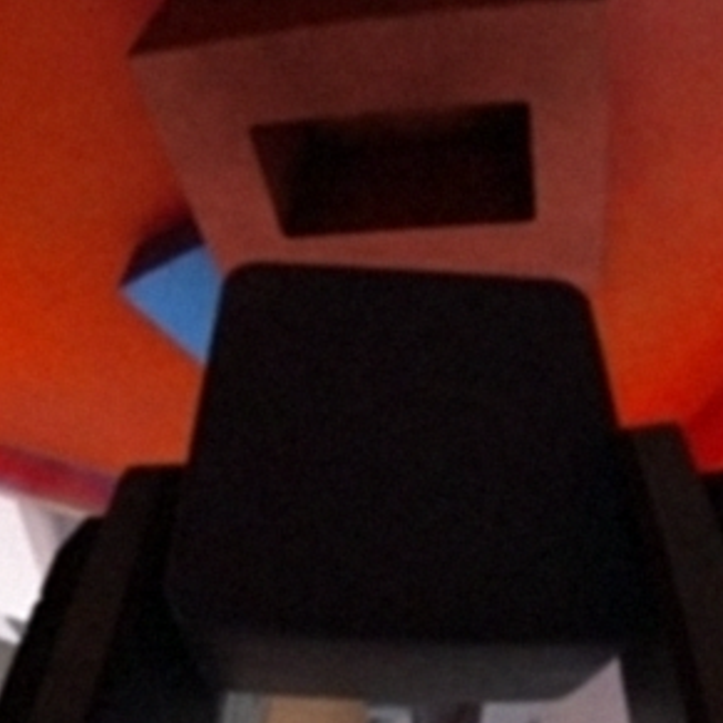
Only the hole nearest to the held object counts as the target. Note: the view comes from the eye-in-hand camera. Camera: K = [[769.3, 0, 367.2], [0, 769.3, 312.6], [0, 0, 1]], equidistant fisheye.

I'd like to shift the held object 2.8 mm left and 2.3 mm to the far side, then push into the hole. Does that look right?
No. Swing the held object's rear end 5° left, pivoting on its leading end. Roll it 15° counterclockwise, as seen from its rear end. Then make that move, and guide it straight in.

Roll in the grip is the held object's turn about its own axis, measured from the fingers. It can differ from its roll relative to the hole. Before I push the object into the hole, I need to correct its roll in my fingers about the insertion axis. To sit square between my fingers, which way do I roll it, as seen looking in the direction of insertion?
Counterclockwise

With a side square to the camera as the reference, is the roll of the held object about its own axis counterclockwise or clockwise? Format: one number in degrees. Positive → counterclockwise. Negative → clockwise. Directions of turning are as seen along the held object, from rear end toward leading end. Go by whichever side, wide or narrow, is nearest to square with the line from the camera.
-7

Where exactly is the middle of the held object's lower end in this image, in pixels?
(400, 330)

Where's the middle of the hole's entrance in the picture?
(396, 174)

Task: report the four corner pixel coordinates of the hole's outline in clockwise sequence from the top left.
(245, 126), (529, 98), (537, 221), (284, 239)

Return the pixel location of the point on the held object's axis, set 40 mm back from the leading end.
(404, 647)

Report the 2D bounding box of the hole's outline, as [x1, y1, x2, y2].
[245, 98, 537, 239]

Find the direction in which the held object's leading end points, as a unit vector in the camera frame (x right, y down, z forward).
[0.01, -0.74, 0.68]

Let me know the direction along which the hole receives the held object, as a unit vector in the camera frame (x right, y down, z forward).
[0.10, -0.74, 0.66]

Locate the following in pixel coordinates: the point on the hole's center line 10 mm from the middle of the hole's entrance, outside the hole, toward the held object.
(391, 215)

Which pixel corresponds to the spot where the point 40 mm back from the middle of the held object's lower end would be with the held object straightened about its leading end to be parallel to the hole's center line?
(368, 647)

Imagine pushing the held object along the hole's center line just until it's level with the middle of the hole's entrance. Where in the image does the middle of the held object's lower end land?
(415, 164)
